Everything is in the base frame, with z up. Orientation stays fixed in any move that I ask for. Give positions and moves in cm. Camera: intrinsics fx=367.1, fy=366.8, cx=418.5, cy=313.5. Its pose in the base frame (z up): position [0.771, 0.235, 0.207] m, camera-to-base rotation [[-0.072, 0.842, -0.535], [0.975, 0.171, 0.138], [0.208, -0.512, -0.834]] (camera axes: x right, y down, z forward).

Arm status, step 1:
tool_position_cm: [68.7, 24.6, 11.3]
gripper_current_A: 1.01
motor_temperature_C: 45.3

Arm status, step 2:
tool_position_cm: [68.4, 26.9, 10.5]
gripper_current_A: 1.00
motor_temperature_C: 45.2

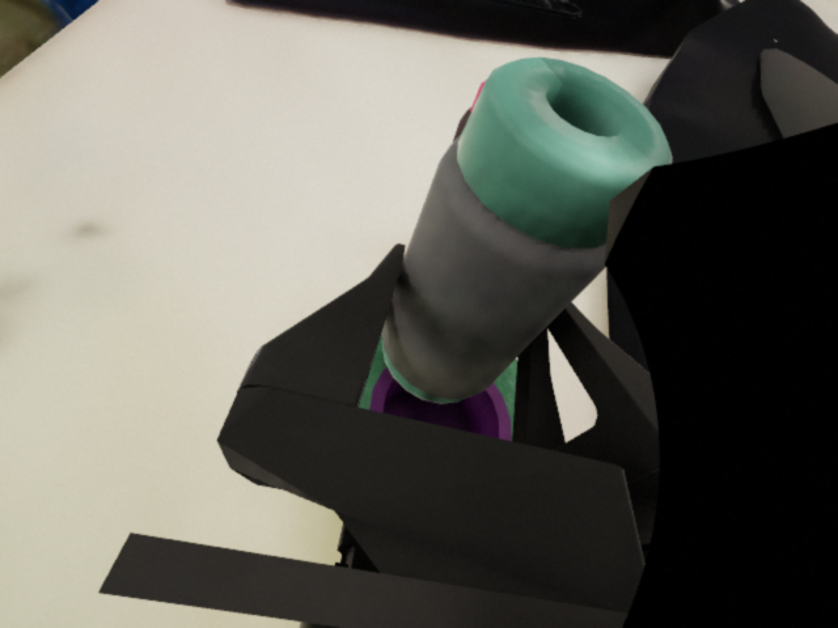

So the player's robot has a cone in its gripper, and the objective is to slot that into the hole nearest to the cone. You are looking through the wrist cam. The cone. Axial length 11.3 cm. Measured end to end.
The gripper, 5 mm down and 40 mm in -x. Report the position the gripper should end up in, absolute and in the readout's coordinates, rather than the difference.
[64.4, 26.9, 10.0]

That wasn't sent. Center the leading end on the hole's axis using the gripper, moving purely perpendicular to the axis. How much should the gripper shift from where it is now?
[2.5, 0.8, 0.0]
